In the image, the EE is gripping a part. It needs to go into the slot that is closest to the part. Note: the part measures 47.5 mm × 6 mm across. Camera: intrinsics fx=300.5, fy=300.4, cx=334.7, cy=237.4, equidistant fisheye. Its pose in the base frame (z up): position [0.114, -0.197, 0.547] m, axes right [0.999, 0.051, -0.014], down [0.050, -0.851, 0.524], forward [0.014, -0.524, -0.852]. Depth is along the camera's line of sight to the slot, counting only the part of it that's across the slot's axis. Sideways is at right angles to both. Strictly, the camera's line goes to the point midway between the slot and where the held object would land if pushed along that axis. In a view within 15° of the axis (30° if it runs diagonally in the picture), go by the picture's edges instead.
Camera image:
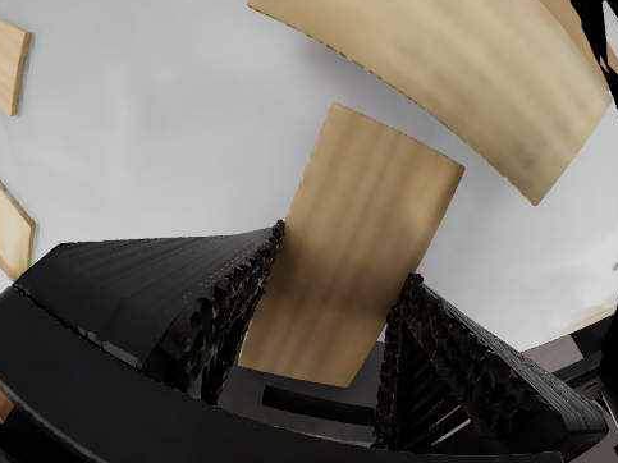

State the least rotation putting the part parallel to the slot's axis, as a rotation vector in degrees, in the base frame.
[13, -4, 0]
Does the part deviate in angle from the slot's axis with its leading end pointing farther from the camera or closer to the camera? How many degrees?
Closer, 12 degrees
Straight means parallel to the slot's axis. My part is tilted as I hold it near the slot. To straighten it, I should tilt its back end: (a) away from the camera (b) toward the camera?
b
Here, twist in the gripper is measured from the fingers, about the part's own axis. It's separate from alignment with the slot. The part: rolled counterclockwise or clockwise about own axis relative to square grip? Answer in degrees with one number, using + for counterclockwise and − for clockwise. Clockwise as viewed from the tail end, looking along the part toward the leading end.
9
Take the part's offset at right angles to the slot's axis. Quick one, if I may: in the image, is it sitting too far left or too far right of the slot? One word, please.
left
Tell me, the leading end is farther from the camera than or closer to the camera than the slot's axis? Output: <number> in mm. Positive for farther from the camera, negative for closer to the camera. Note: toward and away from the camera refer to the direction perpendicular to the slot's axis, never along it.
0.3
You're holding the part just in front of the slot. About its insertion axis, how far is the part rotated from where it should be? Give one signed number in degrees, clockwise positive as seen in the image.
-5°
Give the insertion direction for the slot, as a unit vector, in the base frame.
[-0.34, -0.94, 0.00]
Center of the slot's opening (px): [321, 408]
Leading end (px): [294, 374]
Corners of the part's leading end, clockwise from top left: [238, 355], [345, 378], [348, 388], [237, 365]
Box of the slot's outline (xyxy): [261, 384, 375, 427]
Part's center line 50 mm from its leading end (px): [342, 273]
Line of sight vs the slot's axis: 32 degrees
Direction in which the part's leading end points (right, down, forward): [-0.38, 0.88, 0.28]
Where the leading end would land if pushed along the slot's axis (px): [288, 384]
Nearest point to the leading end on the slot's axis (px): [329, 399]
